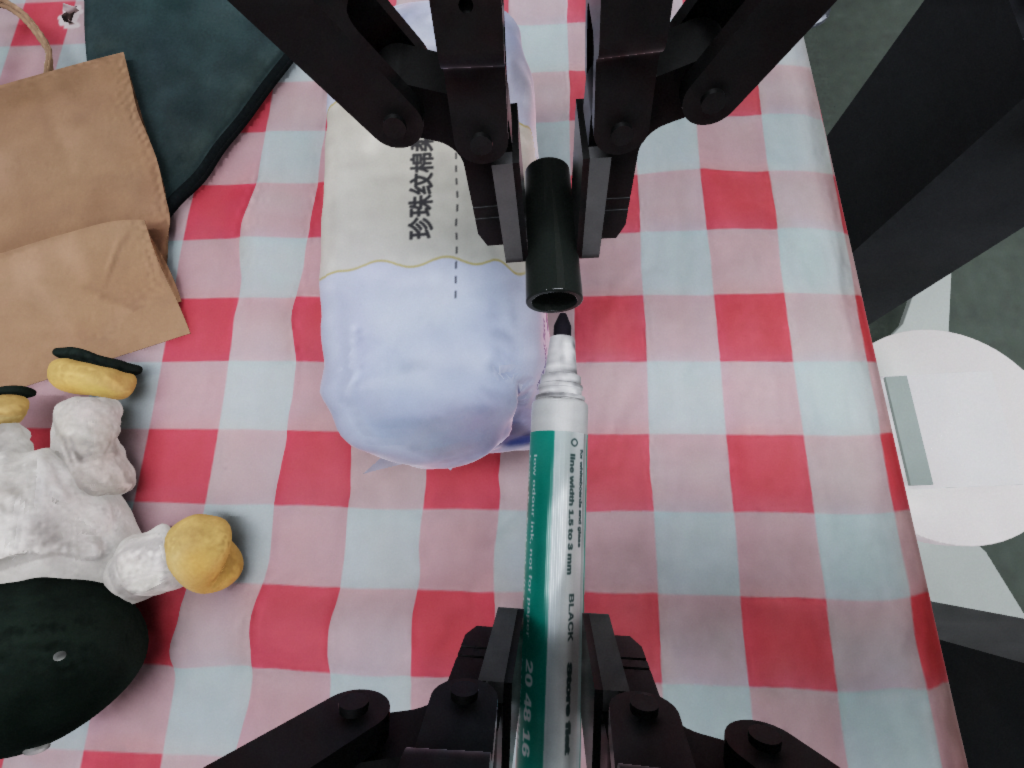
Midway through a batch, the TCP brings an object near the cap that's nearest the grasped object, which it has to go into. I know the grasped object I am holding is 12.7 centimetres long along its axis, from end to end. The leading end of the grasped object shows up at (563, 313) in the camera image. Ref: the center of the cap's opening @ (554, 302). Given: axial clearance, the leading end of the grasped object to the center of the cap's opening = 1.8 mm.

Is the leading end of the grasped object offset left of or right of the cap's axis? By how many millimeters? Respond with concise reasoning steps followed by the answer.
Leading end at (563, 313), cap at (554, 302)
Gap along the axis ≈ 1.8 mm
Pushed straight in, it lands at (562, 307)
Its miss has a component of 7.8 px right
Scale that way ≈ 3.48 px/mm
Offset = 7.8 / 3.48 = 2.2 mm
So: right, 2.2 mm

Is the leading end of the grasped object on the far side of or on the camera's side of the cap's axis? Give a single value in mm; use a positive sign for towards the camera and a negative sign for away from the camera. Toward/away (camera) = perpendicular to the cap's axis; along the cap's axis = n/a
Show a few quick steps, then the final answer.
Leading end at (563, 313), cap at (554, 302)
Gap along the axis ≈ 1.8 mm
Pushed straight in, it lands at (562, 307)
Its miss has a component of 6.0 px away from the camera
Scale that way ≈ 1.39 px/mm
Offset = 6.0 / 1.39 = 4.3 mm
So: -4.3

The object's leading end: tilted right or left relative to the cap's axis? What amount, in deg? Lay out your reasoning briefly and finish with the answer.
Leading end at (563, 313)
50 mm back along its center line: (557, 487)
If it were straight, that would be at (573, 487)
The difference has a component of 16.6 px left
At about 3.73 px/mm, that's 16.6 / 3.73 = 4.5 mm
Its tail end leans asin(4.5 / 50) = 5° that way, so its leading end points right
So: right, 5°

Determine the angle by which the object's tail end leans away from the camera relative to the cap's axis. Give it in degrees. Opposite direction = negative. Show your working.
If it were straight, the object would be seen about 68° from end-on
It's seen about 70° from end-on
Its tail end leans 70 - 68 = 2° away from the camera, so its leading end points towards the camera
So: 2
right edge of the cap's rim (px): (577, 300)
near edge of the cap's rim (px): (553, 292)
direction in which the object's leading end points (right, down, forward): [0.05, -0.97, 0.22]
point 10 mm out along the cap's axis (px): (556, 335)
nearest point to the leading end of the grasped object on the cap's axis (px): (554, 308)
